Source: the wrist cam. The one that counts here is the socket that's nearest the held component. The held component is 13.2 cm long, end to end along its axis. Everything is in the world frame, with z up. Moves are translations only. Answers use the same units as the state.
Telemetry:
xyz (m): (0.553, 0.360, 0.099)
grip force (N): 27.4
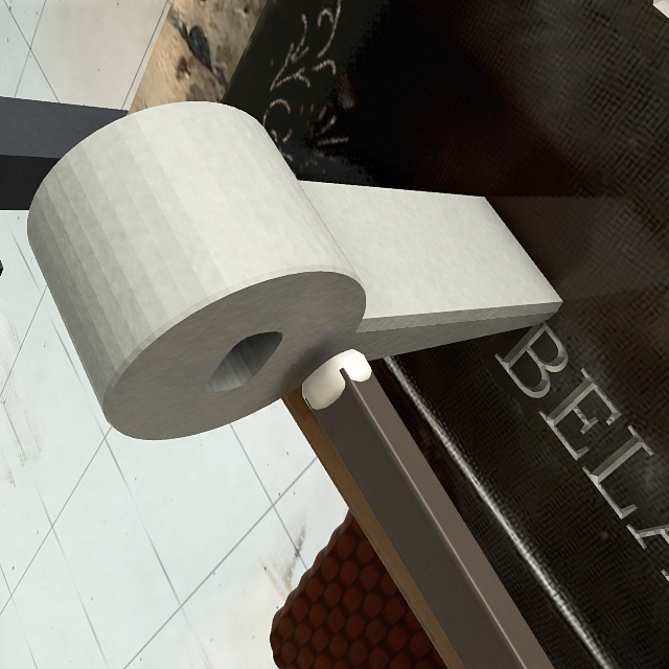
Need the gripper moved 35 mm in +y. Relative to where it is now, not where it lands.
(0.000, 0.035, 0.000)
